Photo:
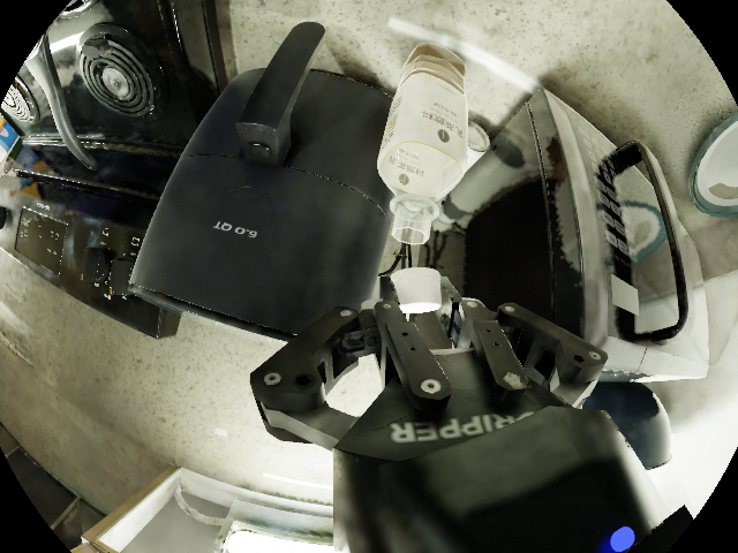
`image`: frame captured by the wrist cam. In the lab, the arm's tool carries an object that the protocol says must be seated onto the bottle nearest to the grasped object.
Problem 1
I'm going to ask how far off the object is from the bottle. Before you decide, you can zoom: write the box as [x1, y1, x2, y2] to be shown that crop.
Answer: [360, 190, 500, 330]
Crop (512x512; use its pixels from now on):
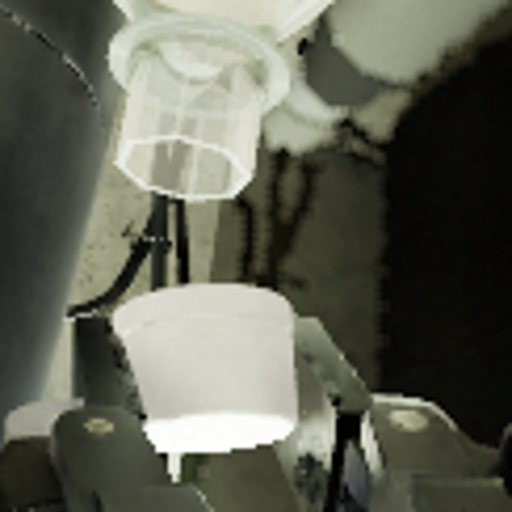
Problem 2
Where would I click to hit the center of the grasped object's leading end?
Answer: [201, 314]
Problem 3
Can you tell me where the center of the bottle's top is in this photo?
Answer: [183, 169]
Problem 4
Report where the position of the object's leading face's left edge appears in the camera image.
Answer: [111, 318]
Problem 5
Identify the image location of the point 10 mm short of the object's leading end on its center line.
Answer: [205, 374]
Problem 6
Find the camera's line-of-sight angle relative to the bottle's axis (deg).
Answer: 63
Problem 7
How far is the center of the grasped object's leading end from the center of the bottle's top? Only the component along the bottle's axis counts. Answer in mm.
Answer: 25.2 mm
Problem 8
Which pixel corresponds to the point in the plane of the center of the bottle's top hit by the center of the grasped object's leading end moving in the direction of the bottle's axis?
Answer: [222, 175]
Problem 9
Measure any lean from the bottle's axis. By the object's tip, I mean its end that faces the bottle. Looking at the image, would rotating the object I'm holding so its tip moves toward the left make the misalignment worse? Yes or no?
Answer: Yes
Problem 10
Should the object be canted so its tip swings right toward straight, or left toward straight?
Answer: Right
